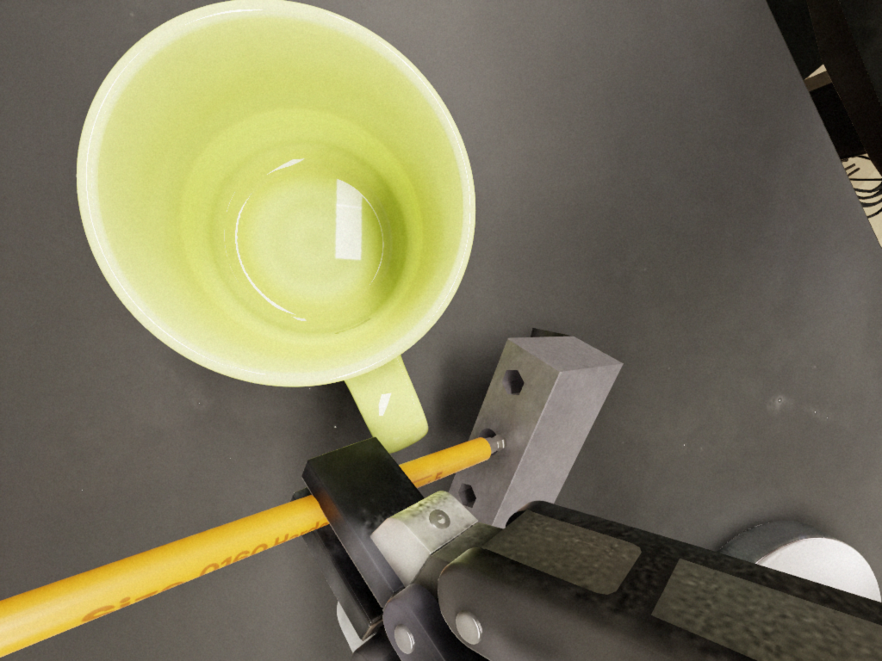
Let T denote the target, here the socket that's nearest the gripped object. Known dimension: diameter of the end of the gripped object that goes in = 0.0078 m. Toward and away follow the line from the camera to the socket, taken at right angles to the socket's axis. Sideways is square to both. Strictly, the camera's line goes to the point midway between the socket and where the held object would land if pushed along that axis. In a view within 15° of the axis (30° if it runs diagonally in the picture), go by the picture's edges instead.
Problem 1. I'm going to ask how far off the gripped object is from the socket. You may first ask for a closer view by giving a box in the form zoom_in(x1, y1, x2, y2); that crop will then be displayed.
zoom_in(420, 380, 550, 510)
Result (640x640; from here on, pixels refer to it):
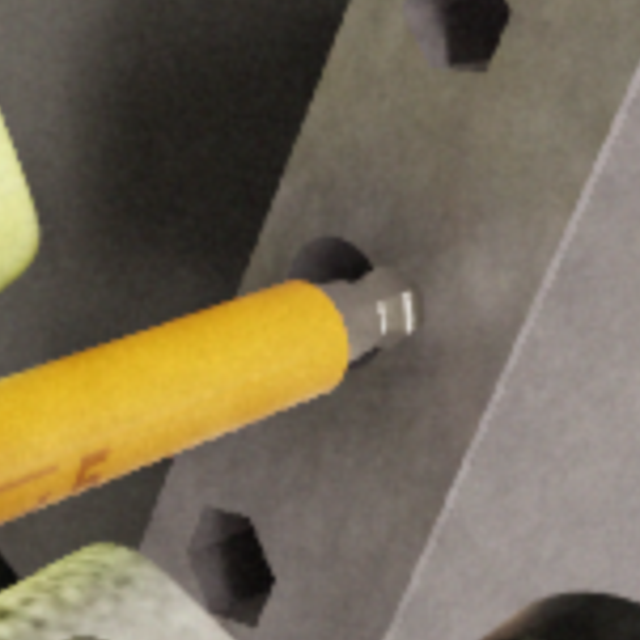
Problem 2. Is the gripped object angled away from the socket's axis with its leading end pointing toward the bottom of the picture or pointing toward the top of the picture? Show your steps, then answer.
Leading end at [404, 299]
30 mm back along its center line: [113, 409]
If it were straight, that would be at [102, 385]
The difference has a component of 25.7 px toward the bottom of the picture
At about 16.45 px/mm, that's 25.7 / 16.45 = 1.6 mm
Its tail end leans asin(1.6 / 30) = 3° that way, so its leading end points toward the top of the picture
Answer: up
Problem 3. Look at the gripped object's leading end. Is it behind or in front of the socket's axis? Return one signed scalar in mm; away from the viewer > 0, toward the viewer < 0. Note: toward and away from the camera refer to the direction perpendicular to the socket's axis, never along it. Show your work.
Leading end at [404, 299], socket at [336, 303]
Gap along the axis ≈ 0.5 mm
Pushed straight in, it lands at [408, 298]
Its miss has a component of 70.7 px toward the viewer
Scale that way ≈ 9.87 px/mm
Offset = 70.7 / 9.87 = 7.2 mm
Answer: -7.2
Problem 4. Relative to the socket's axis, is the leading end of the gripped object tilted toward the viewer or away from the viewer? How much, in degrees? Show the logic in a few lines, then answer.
Leading end at [404, 299]
30 mm back along its center line: [113, 409]
If it were straight, that would be at [102, 385]
The difference has a component of 4.3 px toward the viewer
At about 10.18 px/mm, that's 4.3 / 10.18 = 0.4 mm
Its tail end leans asin(0.4 / 30) = 1° that way, so its leading end points away from the viewer
Answer: 1° away
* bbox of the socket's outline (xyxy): [287, 236, 387, 370]
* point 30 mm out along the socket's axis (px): [36, 386]
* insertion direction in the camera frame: [0.74, -0.01, 0.67]
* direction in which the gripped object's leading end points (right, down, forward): [0.72, -0.05, 0.70]
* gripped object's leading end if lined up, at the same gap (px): [331, 304]
